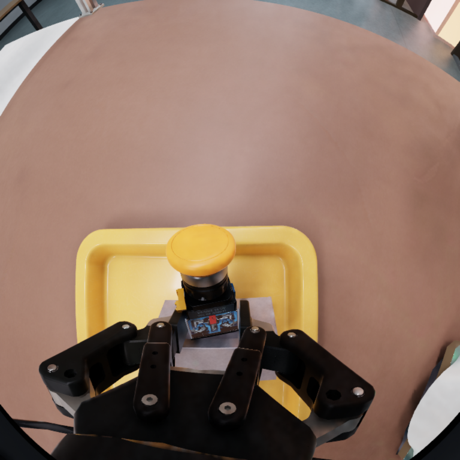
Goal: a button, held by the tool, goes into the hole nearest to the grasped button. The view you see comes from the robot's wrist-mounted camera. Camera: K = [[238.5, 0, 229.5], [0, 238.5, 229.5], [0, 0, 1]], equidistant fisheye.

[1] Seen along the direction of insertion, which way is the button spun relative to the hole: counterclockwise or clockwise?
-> It's spun counterclockwise.
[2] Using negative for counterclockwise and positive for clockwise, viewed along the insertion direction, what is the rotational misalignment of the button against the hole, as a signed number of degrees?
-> -14°
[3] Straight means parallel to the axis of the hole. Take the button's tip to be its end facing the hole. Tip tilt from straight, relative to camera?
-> 13° away from the camera.
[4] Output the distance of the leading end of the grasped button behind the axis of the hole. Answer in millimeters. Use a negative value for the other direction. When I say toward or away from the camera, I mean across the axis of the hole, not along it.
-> 0.3
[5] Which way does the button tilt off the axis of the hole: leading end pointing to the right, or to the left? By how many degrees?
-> 0°
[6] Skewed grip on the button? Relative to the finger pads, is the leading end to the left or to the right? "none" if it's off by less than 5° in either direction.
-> none
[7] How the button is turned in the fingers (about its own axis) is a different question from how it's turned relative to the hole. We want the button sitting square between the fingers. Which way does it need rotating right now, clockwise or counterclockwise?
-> It needs rotating clockwise, by 15°.
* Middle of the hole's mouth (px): [212, 324]
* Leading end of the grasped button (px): [212, 320]
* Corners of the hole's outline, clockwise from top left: [191, 311], [238, 310], [237, 338], [184, 338]
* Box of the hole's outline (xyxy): [184, 310, 238, 338]
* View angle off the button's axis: 33°
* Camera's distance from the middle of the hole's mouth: 18.8 cm
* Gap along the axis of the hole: 3.6 mm
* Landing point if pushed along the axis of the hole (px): [212, 323]
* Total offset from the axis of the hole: 0.3 mm
